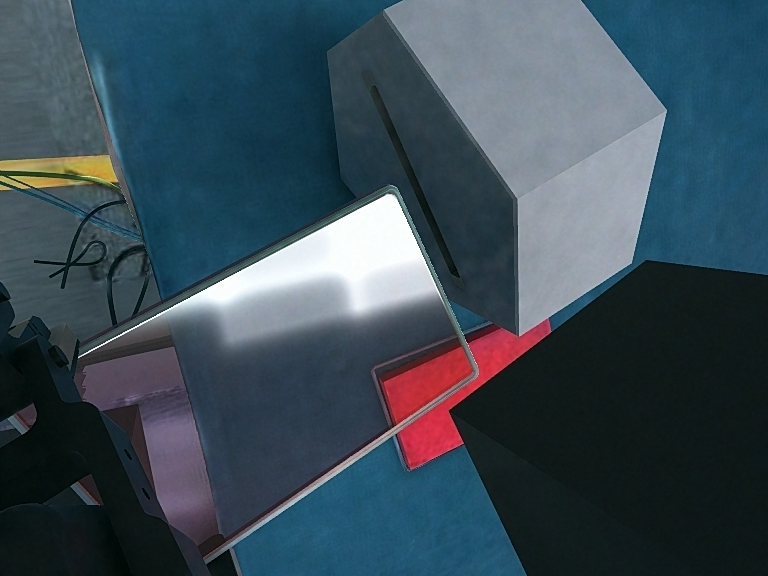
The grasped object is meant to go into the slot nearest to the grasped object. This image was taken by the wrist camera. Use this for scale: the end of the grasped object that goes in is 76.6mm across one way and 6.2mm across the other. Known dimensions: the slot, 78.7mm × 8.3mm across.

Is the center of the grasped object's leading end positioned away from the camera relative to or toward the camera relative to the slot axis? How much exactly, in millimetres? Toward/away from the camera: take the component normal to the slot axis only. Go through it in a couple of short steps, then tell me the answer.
Leading end at [439, 282], slot at [416, 188]
Gap along the axis ≈ 17.0 mm
Pushed straight in, it lands at [480, 257]
Its miss has a component of 20.4 px toward the camera
Scale that way ≈ 0.99 px/mm
Offset = 20.4 / 0.99 = 20.6 mm
Answer: Toward, 20.6 mm
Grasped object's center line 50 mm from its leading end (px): [308, 362]
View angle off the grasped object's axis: 74°
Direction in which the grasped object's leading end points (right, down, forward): [0.84, -0.50, 0.19]
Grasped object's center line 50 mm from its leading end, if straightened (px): [308, 362]
